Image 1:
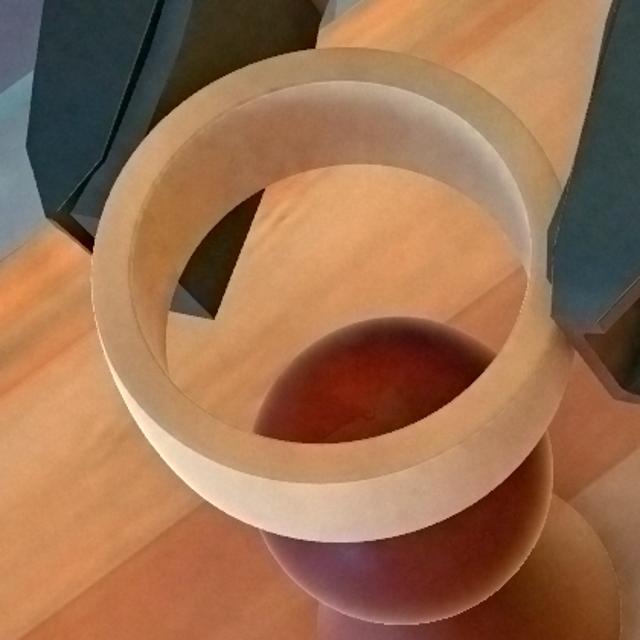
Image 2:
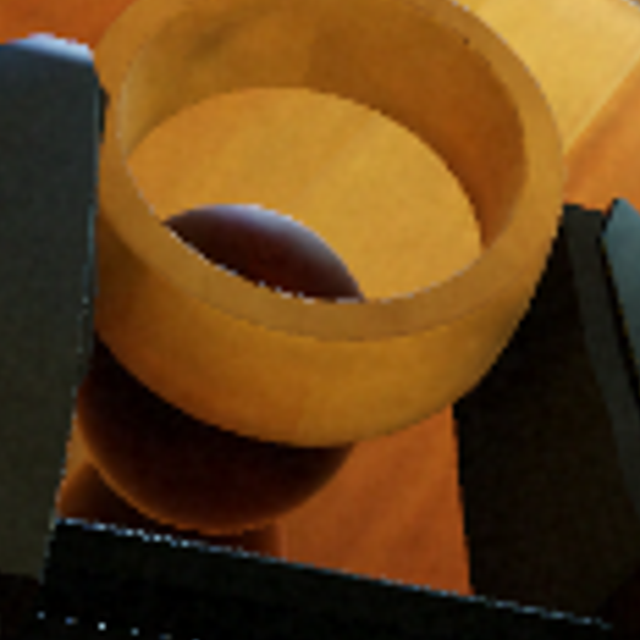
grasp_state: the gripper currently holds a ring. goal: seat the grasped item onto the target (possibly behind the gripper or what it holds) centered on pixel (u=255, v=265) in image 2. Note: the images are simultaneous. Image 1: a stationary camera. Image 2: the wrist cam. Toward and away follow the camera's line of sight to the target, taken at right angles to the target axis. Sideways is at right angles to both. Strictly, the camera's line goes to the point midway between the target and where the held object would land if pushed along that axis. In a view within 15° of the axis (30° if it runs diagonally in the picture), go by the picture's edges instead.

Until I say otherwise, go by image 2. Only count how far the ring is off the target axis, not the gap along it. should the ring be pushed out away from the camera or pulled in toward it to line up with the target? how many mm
pushed out away from the camera, 3.3 mm
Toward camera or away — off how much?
3.3 mm toward the camera.
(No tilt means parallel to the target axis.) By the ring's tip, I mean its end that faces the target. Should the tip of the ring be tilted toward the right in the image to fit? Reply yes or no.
no
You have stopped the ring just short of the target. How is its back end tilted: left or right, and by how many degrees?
Left, 3°
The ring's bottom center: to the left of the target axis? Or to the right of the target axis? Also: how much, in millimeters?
2.7 mm right
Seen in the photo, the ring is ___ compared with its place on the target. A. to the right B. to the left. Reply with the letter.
A
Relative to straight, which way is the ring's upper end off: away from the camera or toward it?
Its upper end is off toward the camera.
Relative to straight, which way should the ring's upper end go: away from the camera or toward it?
Its upper end should go away from the camera.
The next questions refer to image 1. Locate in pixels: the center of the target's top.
[372, 412]
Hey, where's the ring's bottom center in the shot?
[349, 329]
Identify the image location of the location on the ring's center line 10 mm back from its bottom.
[336, 282]
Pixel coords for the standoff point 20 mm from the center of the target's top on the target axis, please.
[334, 329]
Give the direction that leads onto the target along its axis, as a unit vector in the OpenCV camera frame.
[0.17, 0.37, 0.91]
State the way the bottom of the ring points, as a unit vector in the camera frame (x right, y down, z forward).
[0.11, 0.39, 0.92]
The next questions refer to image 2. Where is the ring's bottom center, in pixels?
[296, 234]
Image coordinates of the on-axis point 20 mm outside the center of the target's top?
[300, 126]
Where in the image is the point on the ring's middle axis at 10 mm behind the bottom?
[314, 163]
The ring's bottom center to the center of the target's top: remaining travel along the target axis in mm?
10.2 mm
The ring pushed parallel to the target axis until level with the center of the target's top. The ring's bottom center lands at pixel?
[273, 302]
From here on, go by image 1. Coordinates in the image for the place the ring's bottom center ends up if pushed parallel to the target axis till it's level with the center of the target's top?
[368, 371]
